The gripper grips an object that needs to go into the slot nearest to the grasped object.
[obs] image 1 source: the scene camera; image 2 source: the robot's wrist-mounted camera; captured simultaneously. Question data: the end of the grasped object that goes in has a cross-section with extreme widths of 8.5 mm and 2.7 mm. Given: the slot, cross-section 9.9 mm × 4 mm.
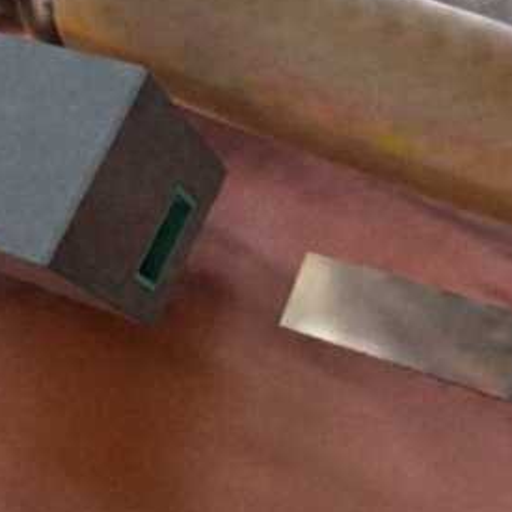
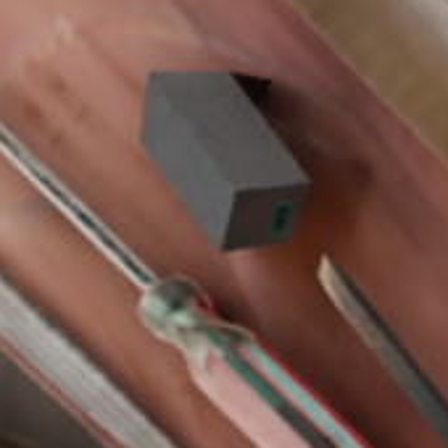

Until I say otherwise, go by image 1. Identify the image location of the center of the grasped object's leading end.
(294, 288)
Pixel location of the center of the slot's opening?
(166, 238)
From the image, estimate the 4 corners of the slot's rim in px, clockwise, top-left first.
(176, 191), (192, 207), (155, 284), (137, 272)
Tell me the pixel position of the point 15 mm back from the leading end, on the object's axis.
(425, 330)
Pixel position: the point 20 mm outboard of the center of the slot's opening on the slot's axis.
(326, 290)
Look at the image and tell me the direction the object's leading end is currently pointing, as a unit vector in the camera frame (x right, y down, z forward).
[-0.92, -0.29, 0.28]
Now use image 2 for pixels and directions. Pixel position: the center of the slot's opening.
(280, 219)
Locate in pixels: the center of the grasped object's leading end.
(321, 264)
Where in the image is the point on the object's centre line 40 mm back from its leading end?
(414, 382)
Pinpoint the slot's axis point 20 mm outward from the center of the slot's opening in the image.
(323, 278)
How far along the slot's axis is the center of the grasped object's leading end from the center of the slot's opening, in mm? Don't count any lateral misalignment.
15.6 mm
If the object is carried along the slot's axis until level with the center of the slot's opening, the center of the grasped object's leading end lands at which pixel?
(288, 219)
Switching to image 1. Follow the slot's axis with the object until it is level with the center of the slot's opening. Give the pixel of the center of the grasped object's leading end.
(174, 249)
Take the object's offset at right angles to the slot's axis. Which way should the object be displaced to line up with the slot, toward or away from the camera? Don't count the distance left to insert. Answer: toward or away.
toward
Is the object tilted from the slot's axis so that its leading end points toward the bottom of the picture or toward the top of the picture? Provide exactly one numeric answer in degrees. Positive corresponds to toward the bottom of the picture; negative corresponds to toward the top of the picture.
1
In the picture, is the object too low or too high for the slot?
It's too low in the picture.
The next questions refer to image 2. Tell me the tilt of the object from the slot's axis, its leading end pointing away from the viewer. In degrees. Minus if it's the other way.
0
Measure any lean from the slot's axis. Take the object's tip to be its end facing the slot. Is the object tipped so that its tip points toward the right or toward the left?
Its tip points toward the left.
